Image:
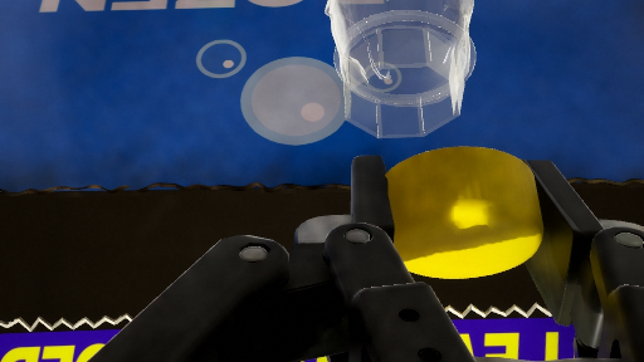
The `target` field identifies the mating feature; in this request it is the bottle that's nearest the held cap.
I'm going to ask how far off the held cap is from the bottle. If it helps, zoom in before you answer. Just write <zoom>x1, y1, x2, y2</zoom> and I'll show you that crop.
<zoom>250, 10, 570, 330</zoom>
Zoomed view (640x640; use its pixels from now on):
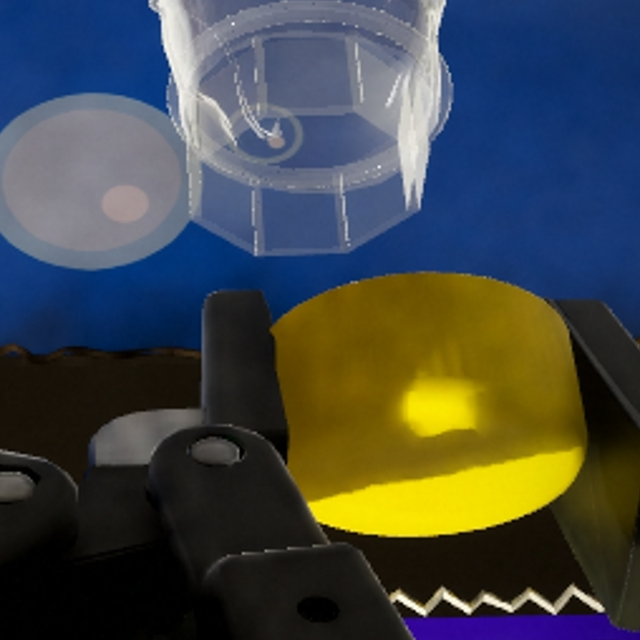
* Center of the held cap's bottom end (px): (410,355)
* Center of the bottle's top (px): (306,186)
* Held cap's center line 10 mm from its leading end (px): (419,432)
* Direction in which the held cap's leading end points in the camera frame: [0.00, -0.85, 0.53]
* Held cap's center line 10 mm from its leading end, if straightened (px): (420,432)
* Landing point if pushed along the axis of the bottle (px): (391,198)

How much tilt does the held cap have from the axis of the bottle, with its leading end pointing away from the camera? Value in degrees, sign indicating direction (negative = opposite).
0

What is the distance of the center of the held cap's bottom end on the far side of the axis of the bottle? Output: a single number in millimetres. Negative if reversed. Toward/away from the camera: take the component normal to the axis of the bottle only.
4.3

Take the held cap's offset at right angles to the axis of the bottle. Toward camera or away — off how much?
4.3 mm away from the camera.
